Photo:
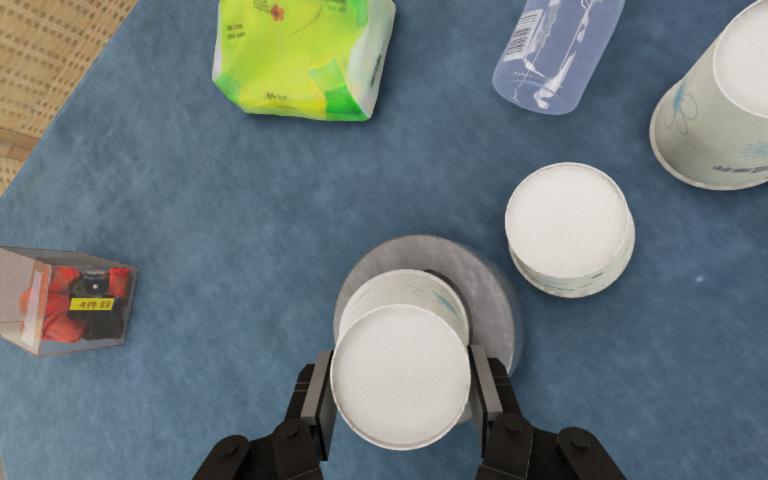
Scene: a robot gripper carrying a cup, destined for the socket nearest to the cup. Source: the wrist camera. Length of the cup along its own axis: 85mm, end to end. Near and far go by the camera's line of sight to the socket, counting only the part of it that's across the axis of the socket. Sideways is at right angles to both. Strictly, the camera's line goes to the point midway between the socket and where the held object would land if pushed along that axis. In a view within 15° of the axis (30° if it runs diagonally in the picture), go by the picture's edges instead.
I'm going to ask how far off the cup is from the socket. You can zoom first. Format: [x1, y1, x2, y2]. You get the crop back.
[270, 120, 630, 480]
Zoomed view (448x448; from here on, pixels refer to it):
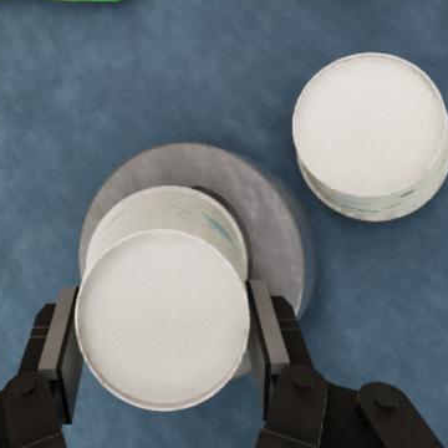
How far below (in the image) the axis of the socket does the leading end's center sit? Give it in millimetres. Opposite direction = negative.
+1.5
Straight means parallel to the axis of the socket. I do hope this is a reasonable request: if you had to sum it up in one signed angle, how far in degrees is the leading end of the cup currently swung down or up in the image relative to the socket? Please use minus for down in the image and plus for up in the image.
+9.4°
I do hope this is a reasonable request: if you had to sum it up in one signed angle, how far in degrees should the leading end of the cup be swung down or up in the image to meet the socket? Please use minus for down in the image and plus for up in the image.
-9.4°
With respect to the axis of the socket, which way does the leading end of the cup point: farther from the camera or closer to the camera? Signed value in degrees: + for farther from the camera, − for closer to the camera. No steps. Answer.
+19.7
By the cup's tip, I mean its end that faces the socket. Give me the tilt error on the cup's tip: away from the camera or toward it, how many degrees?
Away from the camera, 19.7°
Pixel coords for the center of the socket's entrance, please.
(179, 261)
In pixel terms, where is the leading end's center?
(168, 268)
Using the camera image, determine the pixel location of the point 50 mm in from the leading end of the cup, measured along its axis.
(166, 293)
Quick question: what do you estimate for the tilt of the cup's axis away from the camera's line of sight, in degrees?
10.3°
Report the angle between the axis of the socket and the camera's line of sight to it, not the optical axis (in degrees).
22.1°
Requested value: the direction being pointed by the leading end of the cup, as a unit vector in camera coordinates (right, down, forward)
[0.06, 0.05, 1.00]
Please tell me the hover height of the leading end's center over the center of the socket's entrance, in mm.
17.8 mm
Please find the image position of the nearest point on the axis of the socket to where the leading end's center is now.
(166, 265)
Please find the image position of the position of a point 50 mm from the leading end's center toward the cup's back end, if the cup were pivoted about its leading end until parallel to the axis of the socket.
(117, 284)
